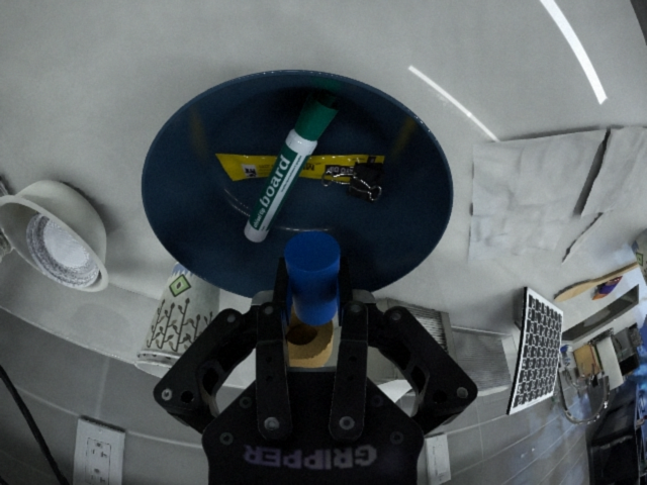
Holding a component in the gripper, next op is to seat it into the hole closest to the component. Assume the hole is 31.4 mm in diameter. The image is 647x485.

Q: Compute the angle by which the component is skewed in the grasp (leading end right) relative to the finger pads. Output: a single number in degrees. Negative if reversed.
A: 0

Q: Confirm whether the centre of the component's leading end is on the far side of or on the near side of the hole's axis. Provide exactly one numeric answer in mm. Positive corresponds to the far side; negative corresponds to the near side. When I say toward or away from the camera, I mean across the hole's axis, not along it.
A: -5.1

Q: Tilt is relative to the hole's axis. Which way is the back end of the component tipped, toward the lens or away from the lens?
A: Away from the lens

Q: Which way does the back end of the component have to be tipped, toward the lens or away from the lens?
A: Toward the lens

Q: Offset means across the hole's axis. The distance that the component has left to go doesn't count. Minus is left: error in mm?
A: 14.0 mm

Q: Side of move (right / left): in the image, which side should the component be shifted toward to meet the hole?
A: Left
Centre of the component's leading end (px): (315, 307)
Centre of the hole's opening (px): (300, 328)
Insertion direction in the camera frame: [0.00, 0.63, 0.78]
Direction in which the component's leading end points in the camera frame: [0.01, 0.68, 0.73]
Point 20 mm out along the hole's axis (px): (298, 318)
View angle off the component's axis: 30°
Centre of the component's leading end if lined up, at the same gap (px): (295, 303)
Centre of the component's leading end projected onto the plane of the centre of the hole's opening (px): (317, 331)
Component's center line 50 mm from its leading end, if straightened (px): (313, 267)
